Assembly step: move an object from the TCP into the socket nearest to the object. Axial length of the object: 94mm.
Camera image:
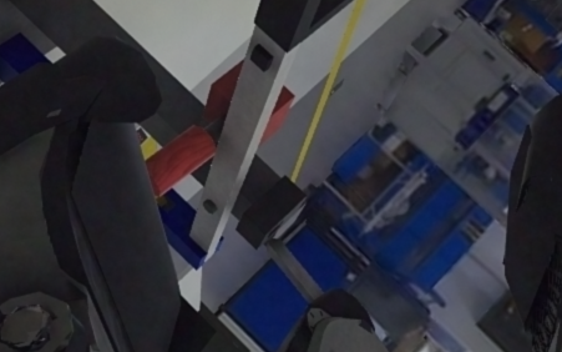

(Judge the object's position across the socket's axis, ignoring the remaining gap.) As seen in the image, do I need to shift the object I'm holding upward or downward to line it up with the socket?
upward
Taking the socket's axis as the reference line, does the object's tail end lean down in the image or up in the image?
down
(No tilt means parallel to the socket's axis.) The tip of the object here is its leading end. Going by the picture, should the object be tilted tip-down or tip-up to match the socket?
tip-down
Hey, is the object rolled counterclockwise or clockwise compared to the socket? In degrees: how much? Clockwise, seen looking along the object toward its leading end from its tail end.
Hard to tell from this view: probably between 43 degrees clockwise and 0 degrees. I'd look again from closer, or from another side.
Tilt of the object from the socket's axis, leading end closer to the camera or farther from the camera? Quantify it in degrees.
10 degrees farther
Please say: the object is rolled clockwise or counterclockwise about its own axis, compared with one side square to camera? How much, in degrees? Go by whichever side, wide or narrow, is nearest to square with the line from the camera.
Can't tell exactly from this view: somewhere between 64 degrees clockwise and 21 degrees clockwise. A closer look or another angle would help.
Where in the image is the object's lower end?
(269, 241)
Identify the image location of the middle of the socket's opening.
(275, 229)
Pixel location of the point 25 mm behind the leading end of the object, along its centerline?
(293, 270)
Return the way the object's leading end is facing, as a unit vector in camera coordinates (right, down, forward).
[-0.62, -0.73, 0.27]
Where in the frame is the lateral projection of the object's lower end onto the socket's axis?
(278, 231)
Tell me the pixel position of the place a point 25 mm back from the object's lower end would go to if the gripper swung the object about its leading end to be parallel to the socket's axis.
(297, 267)
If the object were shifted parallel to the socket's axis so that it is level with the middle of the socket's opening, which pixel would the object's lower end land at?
(267, 238)
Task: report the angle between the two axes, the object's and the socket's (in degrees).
12
